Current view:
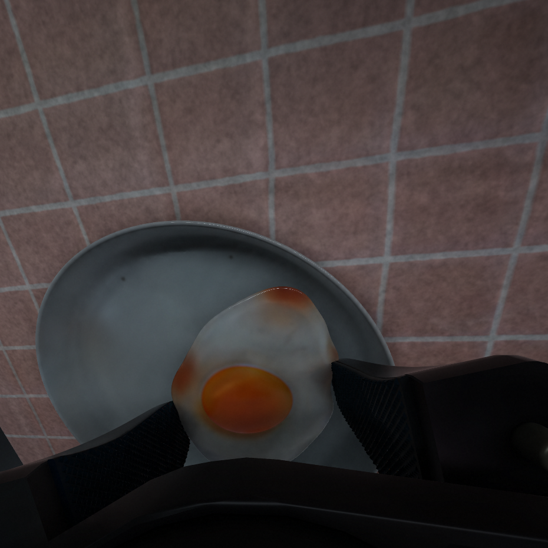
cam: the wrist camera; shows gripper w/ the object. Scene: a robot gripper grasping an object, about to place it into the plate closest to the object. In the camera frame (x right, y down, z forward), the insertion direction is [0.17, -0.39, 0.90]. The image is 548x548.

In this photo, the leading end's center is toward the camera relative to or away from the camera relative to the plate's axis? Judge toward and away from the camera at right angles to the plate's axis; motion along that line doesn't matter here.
Toward
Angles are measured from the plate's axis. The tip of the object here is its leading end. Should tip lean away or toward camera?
toward
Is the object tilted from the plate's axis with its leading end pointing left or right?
Left
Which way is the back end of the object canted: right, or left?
It's canted right.
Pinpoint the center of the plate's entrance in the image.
(201, 408)
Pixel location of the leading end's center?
(256, 394)
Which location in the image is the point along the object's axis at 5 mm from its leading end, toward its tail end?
(257, 403)
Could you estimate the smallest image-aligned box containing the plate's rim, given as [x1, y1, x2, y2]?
[40, 226, 394, 520]
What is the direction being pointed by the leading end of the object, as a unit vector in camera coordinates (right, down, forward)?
[-0.05, -0.38, 0.92]
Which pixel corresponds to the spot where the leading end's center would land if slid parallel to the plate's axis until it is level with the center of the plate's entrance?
(259, 381)
